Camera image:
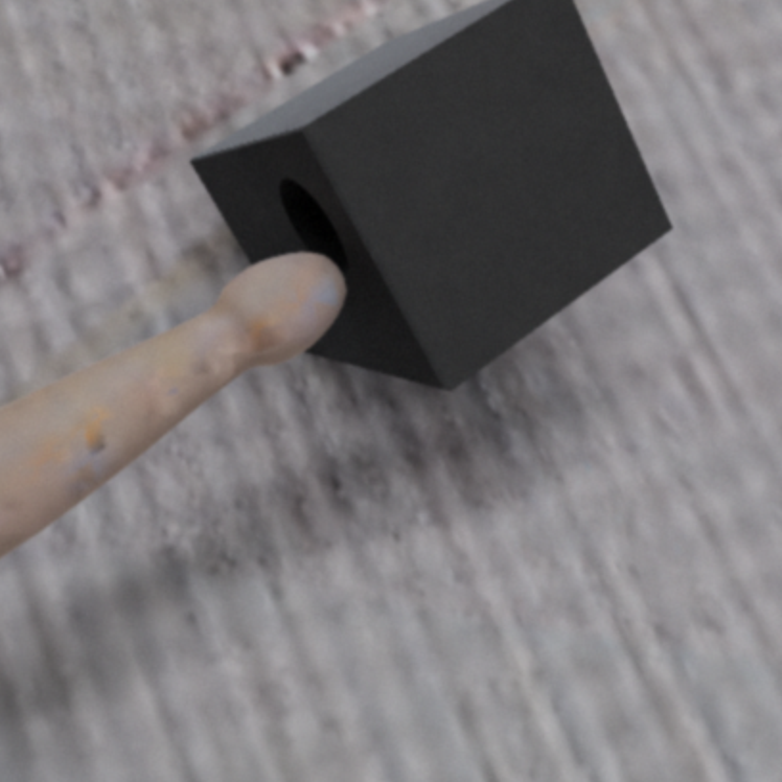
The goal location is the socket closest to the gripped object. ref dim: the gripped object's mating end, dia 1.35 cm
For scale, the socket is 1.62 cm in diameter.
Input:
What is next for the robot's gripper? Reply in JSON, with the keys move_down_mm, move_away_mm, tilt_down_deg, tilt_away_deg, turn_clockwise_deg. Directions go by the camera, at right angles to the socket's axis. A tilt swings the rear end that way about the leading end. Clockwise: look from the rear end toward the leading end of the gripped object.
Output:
{"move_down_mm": -6.9, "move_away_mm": 5.2, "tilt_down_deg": 2, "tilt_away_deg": 7, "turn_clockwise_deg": 0}
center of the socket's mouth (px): (313, 228)
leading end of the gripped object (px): (336, 272)
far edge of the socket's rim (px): (300, 238)
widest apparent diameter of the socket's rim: 114 px
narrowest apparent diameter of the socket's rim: 34 px
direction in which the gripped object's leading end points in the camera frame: [0.76, -0.53, 0.39]
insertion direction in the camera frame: [0.78, -0.56, 0.28]
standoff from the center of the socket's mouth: 2.4 mm
